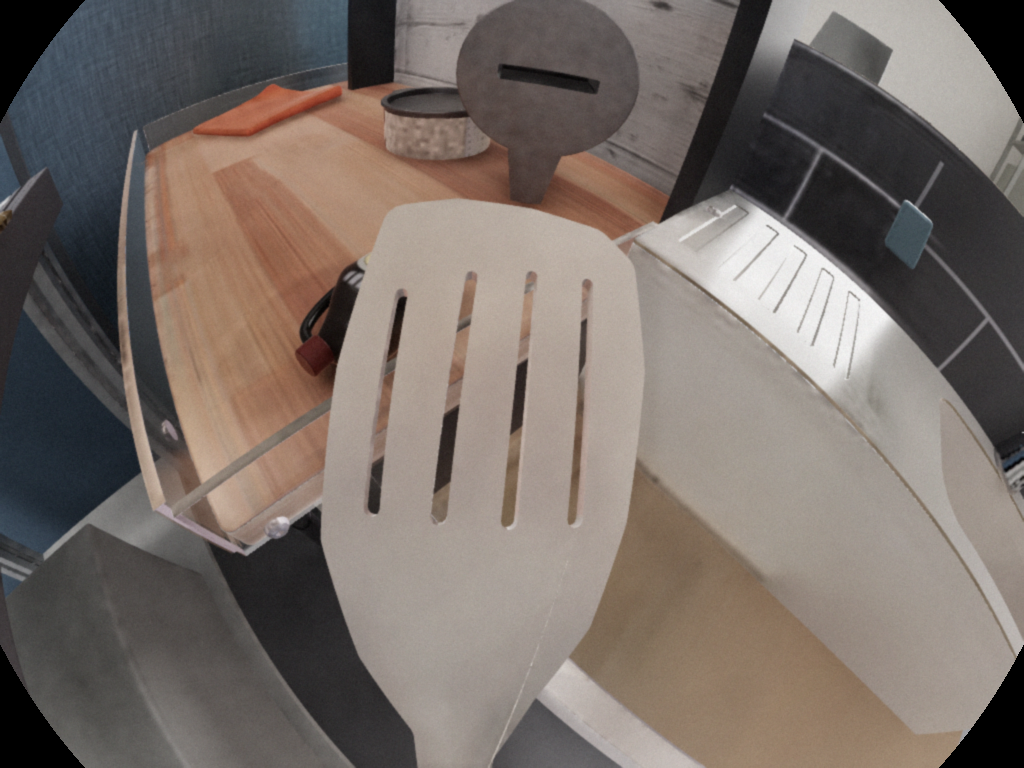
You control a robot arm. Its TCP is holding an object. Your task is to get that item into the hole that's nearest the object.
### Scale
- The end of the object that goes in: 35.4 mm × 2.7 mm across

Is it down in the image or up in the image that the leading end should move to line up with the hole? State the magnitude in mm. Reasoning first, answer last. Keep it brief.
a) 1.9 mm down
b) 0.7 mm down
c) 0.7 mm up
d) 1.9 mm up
Leading end at (515, 210), hole at (548, 78)
Gap along the axis ≈ 115.0 mm
Pushed straight in, it lands at (525, 75)
Its miss has a component of 1.6 px up in the image
Scale that way ≈ 2.34 px/mm
Offset = 1.6 / 2.34 = 0.7 mm
Answer: b
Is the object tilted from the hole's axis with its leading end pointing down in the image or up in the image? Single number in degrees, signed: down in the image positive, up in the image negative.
-19
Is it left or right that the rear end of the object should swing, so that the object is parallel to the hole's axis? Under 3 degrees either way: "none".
none
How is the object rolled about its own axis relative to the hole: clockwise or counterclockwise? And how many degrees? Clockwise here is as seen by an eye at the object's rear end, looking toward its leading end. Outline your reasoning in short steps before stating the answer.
Across its leading end, its midline runs from (430, 198) to (595, 226)
Matched to the hole, that would run from (430, 201) to (597, 223)
So it's rolled about 3° clockwise
Answer: Clockwise, 3 degrees
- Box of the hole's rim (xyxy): [496, 63, 600, 95]
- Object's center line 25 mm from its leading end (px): (498, 381)
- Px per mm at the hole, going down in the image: 2.3
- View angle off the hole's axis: 10 degrees
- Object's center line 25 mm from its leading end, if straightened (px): (505, 341)
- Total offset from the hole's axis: 8.7 mm
